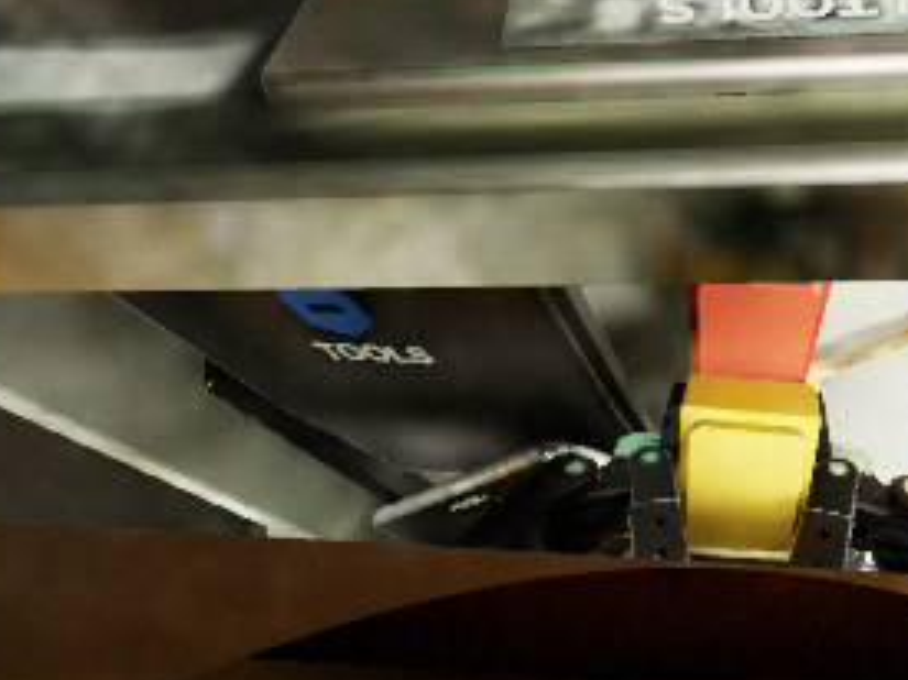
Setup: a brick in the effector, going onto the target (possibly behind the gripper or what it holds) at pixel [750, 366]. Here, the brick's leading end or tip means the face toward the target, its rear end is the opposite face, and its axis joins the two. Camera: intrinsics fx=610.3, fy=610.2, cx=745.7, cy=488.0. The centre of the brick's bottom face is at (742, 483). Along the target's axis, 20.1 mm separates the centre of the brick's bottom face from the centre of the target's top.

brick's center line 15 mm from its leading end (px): (740, 515)
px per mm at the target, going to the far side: 2.3
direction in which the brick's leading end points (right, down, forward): [0.03, -0.55, 0.83]
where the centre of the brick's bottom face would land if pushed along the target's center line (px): (747, 421)
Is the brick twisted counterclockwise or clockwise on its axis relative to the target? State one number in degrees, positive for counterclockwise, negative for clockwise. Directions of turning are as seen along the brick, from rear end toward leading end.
0
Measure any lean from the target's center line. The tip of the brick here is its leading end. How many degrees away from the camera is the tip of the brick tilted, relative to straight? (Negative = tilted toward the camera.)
32°
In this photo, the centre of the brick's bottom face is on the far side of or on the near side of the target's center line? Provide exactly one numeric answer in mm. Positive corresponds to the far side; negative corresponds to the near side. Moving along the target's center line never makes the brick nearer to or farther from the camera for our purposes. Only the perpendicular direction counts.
27
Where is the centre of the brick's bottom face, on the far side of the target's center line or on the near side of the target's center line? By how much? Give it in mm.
far side, 27 mm
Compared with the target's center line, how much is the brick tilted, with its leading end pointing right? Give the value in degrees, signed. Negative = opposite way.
0
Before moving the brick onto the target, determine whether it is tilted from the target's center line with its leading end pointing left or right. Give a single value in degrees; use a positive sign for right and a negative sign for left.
0
